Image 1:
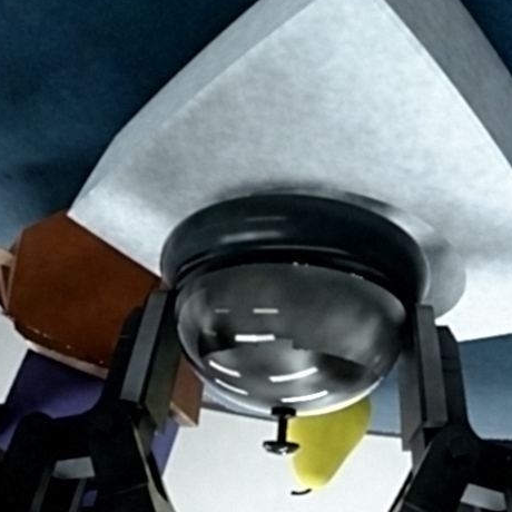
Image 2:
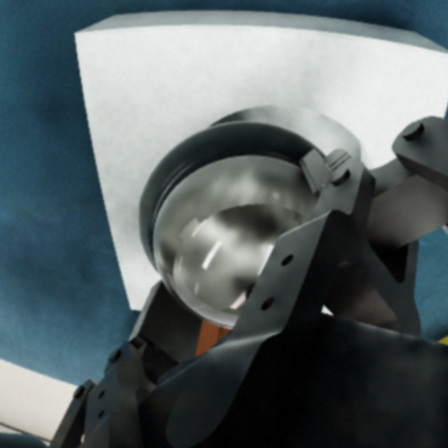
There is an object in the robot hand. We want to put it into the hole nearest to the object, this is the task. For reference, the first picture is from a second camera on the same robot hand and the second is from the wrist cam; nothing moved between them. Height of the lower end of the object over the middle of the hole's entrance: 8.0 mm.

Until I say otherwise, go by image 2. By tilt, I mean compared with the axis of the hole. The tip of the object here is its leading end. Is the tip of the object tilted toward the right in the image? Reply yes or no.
no
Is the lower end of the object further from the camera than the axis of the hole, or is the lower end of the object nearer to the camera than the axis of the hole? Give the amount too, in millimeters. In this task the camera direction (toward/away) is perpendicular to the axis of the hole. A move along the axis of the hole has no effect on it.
3.3 mm further
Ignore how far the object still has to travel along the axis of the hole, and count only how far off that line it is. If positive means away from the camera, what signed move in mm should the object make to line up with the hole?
-3.3 mm
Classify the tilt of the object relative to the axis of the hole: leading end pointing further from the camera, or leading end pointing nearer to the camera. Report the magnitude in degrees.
7.7° further
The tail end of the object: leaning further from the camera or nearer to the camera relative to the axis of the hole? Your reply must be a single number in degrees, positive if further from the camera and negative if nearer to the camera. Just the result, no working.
-7.7
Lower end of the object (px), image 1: (293, 278)
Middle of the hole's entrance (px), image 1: (335, 273)
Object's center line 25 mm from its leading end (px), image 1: (287, 355)
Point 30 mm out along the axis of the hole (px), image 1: (313, 359)
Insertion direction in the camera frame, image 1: [0.25, -0.81, 0.53]
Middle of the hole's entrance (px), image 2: (275, 204)
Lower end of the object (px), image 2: (243, 222)
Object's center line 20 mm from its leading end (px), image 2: (249, 252)
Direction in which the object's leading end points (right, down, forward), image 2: [-0.04, -0.56, 0.83]
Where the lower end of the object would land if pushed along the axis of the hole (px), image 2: (244, 210)
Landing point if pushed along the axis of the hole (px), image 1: (300, 256)
